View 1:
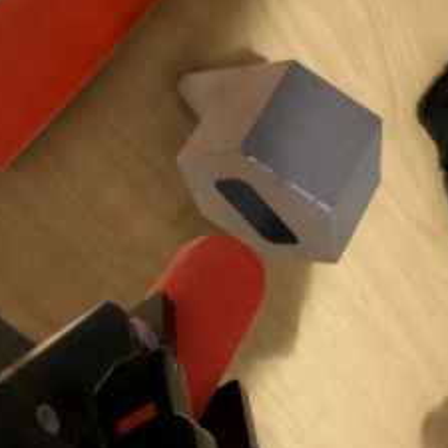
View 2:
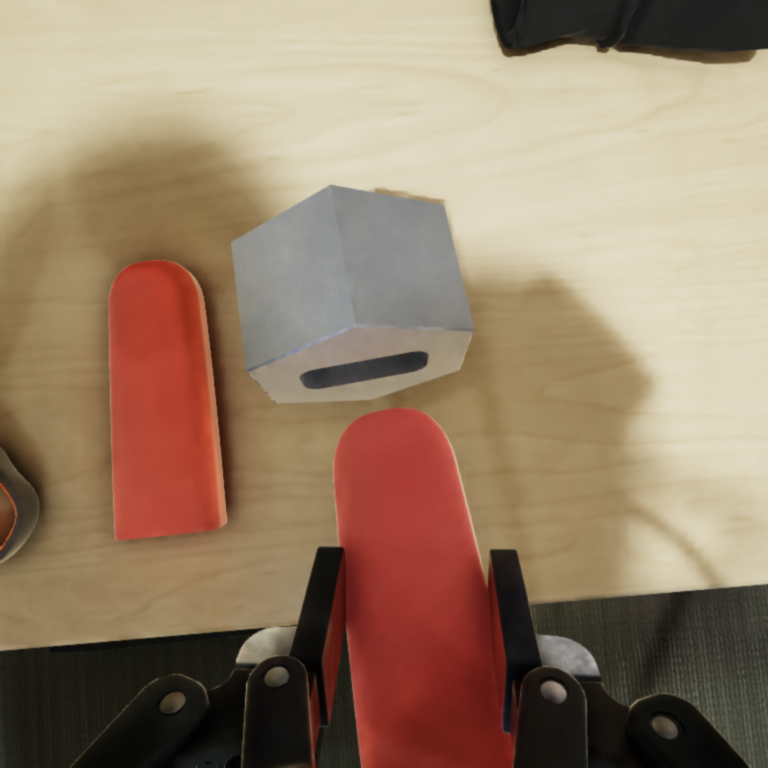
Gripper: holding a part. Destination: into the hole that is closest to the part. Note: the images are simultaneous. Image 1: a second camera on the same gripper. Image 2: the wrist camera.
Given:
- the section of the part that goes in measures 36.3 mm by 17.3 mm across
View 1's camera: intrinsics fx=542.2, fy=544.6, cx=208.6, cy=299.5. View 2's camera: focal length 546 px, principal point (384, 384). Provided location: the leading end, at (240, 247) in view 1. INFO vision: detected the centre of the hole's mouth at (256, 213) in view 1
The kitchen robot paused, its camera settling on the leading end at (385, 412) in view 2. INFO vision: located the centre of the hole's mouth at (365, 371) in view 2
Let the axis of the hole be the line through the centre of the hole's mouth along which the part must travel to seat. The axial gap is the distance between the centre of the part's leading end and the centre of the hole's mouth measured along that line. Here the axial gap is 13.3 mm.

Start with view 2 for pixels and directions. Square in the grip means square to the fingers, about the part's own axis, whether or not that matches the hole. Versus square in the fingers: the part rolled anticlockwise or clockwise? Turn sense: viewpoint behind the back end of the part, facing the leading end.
Anticlockwise

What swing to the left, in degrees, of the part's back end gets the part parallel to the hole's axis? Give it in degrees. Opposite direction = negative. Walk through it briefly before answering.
Leading end at (385, 412)
50 mm back along its center line: (414, 583)
If it were straight, that would be at (417, 583)
The difference has a component of 3.4 px to the left
At about 3.55 px/mm, that's 3.4 / 3.55 = 1.0 mm
Its back end leans asin(1.0 / 50) = 1° that way, so its leading end points to the right
=> -1

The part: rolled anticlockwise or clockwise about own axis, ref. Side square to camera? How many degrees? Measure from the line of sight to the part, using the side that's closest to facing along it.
9° anticlockwise

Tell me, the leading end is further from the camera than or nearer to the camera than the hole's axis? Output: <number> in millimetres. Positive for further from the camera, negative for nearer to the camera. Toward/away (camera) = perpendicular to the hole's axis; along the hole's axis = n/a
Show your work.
View 2: leading end at (385, 412), hole at (365, 371)
View 1: leading end at (240, 247), hole at (256, 213)
Let g be the gap along the axis, d the offset away from view 2's camera, and s the offset to the right in view 2
s ≈ 3.9 mm
In view 2 it looks 13.6 mm out along the axis: 0.95 g + 0.3 d = 13.6
In view 1 it looks 1.4 mm across the axis (right is positive): -0.56 d + 0.83 s = 1.4
Solving: g = 13.3 mm, d = 3.3 mm
=> 3.3

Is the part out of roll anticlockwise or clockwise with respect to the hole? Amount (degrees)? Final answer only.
10° anticlockwise

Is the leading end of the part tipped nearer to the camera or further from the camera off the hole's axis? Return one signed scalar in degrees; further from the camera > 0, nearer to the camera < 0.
-1

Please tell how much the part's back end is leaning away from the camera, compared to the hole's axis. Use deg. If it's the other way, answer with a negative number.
1
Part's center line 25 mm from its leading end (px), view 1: (207, 301)
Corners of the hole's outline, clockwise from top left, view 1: (208, 180), (243, 177), (304, 245), (268, 243)
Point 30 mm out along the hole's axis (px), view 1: (218, 278)
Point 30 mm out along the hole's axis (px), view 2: (382, 467)
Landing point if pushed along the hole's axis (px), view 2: (378, 372)
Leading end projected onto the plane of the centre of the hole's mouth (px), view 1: (257, 220)

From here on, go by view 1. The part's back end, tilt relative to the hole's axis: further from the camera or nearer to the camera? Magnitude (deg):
0°
